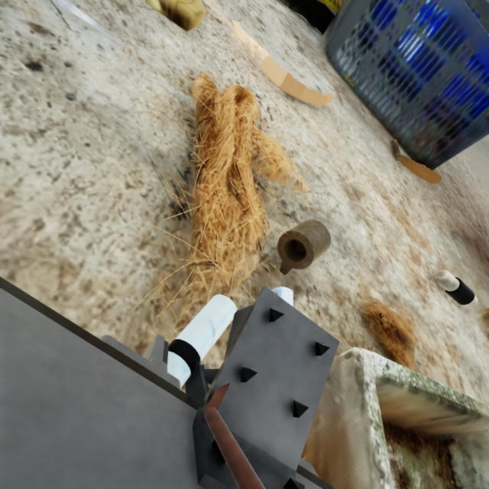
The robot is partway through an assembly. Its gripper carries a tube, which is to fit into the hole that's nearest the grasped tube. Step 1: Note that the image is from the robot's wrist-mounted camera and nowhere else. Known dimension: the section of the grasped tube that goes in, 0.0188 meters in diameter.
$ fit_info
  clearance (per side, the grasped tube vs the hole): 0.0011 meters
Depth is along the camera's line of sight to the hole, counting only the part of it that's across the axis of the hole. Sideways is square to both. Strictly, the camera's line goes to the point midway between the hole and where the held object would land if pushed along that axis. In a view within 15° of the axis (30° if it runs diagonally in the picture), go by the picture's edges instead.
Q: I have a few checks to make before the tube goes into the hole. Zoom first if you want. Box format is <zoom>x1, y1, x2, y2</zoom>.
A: <zoom>160, 160, 410, 410</zoom>
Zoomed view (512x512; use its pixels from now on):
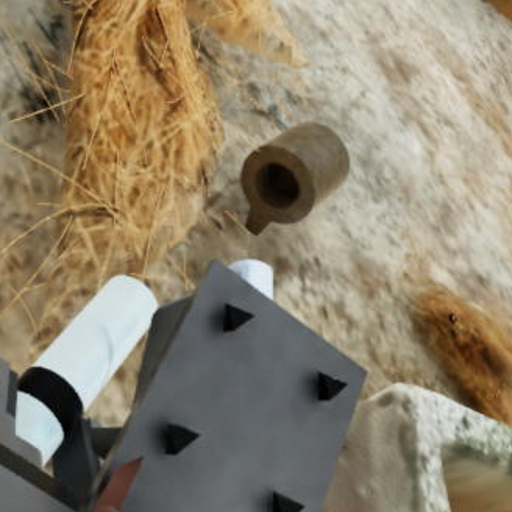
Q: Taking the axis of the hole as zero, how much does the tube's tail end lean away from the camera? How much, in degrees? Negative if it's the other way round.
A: 0
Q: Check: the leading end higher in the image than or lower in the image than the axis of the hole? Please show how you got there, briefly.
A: Leading end at (132, 299), hole at (276, 185)
Gap along the axis ≈ 100.1 mm
Pushed straight in, it lands at (278, 189)
Its miss has a component of 4.6 px down in the image
Scale that way ≈ 2.34 px/mm
Offset = 4.6 / 2.34 = 2.0 mm
=> Lower
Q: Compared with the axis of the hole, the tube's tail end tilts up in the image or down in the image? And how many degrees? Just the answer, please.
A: 11° down
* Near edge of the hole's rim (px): (293, 173)
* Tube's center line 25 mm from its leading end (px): (88, 352)
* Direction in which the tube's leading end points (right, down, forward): [0.46, -0.47, 0.76]
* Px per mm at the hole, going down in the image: 2.3
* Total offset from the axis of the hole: 2.0 mm
